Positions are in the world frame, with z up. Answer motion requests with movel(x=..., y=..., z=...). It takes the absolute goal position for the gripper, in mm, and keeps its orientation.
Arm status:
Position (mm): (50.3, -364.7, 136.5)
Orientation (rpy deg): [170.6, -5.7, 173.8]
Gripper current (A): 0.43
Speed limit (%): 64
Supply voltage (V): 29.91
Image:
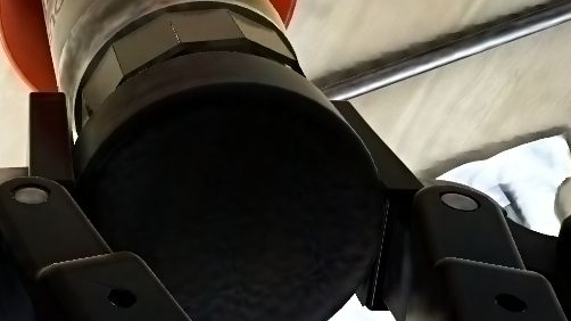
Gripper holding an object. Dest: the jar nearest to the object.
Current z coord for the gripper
136.5
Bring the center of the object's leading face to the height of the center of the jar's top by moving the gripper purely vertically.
movel(x=50.3, y=-364.7, z=125.9)
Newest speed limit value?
64%
